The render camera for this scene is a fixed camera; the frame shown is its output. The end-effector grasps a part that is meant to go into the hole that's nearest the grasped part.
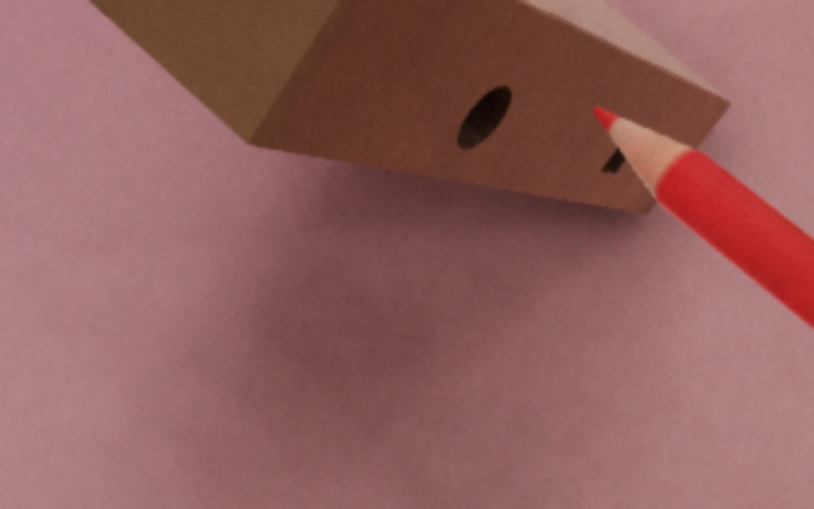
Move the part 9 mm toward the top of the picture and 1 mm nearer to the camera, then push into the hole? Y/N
No. That move goes the wrong way. Tilt the part's tail end 5.1° further from the camera, pivoting on its leading end. Shift the part 9 mm toward the bottom of the picture and 1 mm nearer to the camera. Then push it straight in.

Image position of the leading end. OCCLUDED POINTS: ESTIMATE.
(594, 109)

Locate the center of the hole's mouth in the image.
(484, 118)

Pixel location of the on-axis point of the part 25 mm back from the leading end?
(755, 238)

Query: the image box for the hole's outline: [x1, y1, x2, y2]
[457, 86, 511, 149]

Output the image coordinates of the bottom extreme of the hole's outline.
(460, 149)

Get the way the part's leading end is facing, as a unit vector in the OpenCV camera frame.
[-0.68, -0.64, 0.36]

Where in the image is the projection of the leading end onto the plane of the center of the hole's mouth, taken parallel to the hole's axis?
(534, 60)
